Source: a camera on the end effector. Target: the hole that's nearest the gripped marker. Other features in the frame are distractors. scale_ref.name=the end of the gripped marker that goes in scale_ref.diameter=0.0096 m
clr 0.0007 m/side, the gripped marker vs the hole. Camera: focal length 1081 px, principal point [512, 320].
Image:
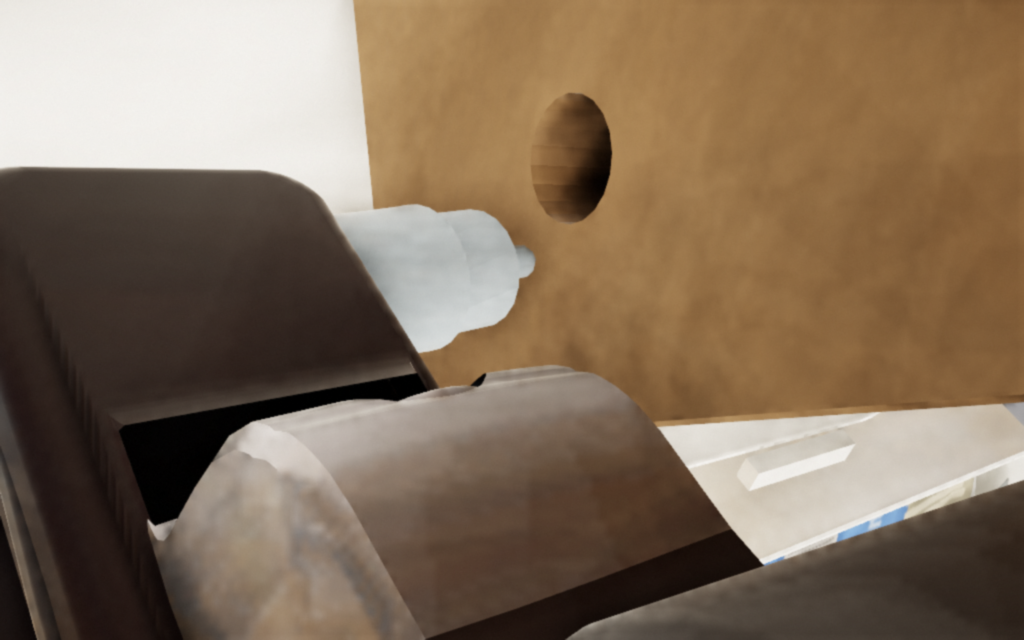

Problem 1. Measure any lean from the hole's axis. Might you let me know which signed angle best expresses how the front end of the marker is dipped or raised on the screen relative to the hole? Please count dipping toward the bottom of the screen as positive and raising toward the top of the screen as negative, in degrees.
-5°

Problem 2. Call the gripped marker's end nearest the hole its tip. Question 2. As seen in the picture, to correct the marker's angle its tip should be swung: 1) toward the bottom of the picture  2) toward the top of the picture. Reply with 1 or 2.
1

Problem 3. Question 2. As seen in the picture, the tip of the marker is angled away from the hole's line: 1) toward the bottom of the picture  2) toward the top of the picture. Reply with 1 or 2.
2

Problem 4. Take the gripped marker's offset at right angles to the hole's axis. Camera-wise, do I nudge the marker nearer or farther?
nearer

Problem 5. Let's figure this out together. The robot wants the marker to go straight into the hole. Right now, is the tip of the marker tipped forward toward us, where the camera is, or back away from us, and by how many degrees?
Back away from us, 12 degrees.

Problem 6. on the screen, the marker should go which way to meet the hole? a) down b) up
b

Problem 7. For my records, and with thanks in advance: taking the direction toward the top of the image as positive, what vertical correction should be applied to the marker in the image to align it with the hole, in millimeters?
+9 mm
